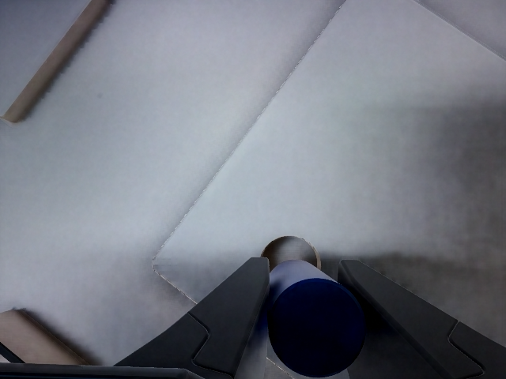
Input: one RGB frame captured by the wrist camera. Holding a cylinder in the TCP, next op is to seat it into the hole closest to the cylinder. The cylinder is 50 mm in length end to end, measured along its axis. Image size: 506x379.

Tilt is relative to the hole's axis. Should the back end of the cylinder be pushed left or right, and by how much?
Left, 3°
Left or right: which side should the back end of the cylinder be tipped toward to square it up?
Left
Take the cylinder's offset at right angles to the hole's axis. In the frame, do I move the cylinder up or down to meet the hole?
up
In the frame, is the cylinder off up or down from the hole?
down
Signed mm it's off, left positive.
-1 mm
